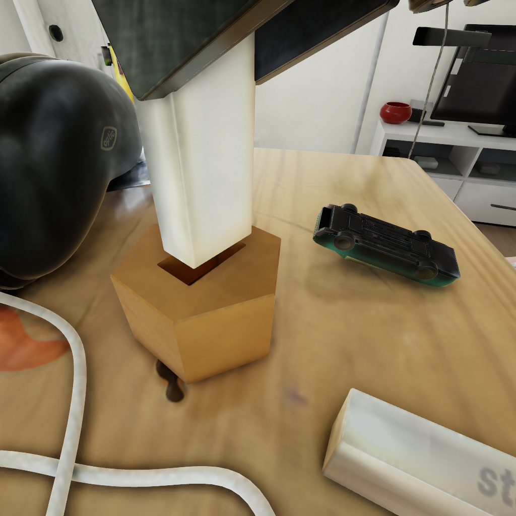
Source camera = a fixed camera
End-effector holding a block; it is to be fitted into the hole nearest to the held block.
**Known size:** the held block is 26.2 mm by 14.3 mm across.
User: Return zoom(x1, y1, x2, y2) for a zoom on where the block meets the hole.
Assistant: zoom(60, 20, 360, 320)
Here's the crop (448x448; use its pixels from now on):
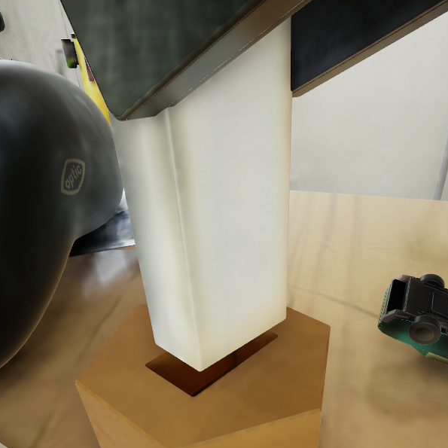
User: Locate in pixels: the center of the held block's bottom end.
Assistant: x=224, y=331
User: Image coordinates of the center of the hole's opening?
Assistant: x=215, y=349
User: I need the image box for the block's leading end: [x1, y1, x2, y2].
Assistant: [154, 298, 287, 373]
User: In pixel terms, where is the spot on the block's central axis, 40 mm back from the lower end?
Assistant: x=208, y=127
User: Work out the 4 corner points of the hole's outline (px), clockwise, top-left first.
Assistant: x=143, y=365, x=231, y=312, x=279, y=335, x=193, y=397
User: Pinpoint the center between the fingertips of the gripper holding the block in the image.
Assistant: x=190, y=31
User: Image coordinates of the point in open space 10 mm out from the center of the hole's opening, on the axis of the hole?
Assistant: x=211, y=314
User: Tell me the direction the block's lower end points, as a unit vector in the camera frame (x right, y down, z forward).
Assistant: [-0.04, 0.79, 0.61]
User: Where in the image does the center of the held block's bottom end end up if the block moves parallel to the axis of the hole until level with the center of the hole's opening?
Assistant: x=226, y=357
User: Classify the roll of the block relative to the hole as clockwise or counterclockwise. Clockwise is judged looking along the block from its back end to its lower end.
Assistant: Clockwise
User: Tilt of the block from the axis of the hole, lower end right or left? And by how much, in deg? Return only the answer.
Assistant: 0°
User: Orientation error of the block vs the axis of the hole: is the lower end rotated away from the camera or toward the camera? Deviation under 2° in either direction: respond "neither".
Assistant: neither
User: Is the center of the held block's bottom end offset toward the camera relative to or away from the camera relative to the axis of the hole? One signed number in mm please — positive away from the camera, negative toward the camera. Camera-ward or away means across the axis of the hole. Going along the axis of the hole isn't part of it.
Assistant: -3
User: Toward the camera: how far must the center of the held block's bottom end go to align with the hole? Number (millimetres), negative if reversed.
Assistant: -3
